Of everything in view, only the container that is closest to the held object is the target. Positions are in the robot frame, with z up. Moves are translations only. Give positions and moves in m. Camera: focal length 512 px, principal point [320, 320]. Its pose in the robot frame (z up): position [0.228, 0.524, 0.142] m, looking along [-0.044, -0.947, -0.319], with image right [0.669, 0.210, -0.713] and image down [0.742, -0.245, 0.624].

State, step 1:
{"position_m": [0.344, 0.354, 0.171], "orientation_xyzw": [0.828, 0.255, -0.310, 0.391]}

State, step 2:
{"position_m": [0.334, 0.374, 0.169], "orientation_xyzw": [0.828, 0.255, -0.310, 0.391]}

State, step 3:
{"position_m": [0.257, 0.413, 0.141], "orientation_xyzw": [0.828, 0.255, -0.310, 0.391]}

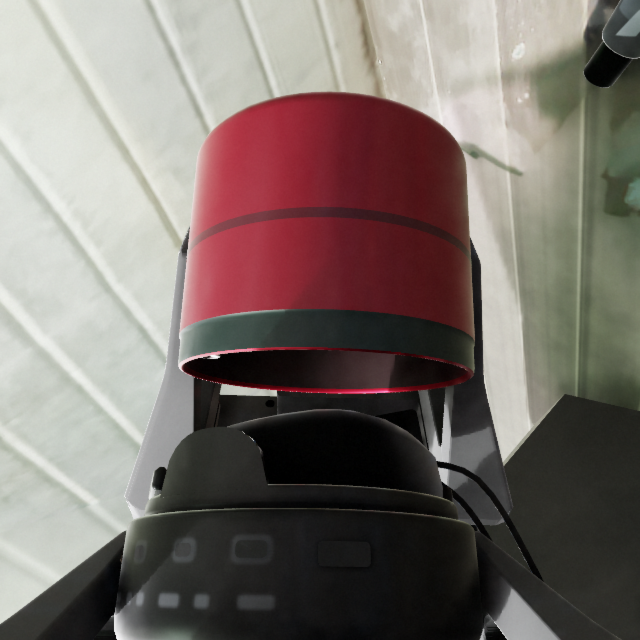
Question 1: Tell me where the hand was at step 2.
[0.334, 0.374, 0.169]
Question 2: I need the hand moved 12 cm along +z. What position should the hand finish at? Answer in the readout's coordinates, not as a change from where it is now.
[0.257, 0.413, 0.261]
